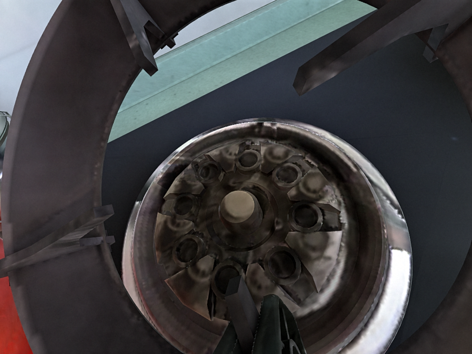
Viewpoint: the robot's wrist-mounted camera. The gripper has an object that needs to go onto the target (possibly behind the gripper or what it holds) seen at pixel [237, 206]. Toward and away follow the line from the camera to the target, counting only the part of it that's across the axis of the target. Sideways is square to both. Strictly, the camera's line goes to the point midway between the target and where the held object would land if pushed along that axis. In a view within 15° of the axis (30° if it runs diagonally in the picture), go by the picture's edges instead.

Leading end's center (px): (231, 172)
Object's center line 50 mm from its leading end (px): (175, 156)
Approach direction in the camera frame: [0.21, 0.52, 0.83]
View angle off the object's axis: 25 degrees
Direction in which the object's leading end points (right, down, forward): [0.38, 0.10, 0.92]
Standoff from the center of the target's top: 40.5 mm
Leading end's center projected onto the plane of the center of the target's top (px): (243, 201)

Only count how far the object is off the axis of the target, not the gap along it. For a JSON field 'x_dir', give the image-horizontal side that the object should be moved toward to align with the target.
left

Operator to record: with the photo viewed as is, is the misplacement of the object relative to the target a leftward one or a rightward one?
Rightward

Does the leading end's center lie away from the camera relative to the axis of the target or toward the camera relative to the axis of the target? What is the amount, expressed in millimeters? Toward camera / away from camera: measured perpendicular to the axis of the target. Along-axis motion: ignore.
Away, 1.3 mm

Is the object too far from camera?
Yes

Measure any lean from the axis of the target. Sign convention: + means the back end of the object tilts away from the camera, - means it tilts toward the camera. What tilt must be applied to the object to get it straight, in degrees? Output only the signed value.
+18

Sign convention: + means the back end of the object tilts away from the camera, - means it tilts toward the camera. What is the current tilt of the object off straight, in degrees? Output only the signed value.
-18
